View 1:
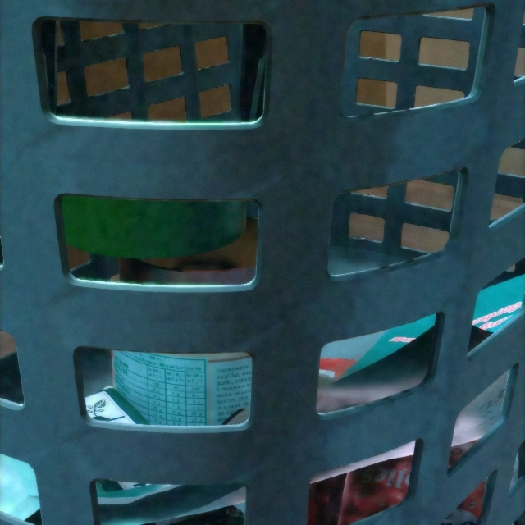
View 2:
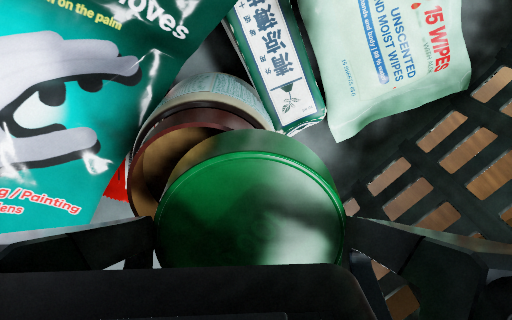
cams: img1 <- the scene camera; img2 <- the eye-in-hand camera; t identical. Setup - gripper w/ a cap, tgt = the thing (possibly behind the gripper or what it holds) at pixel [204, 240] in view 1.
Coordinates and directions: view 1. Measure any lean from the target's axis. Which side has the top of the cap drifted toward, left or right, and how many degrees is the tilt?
Right, 2°

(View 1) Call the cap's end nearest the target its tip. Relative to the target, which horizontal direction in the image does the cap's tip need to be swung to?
Right

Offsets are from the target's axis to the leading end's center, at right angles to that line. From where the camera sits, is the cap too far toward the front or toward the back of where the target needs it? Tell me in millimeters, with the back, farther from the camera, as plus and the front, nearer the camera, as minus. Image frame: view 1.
+3.8 mm

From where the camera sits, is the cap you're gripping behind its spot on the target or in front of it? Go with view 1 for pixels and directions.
Behind

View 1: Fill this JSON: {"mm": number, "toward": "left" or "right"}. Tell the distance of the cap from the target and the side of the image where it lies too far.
{"mm": 19.1, "toward": "left"}

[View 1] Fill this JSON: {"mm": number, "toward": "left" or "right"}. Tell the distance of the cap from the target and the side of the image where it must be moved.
{"mm": 19.1, "toward": "right"}

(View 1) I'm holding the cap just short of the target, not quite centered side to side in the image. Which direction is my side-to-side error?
Leftward.
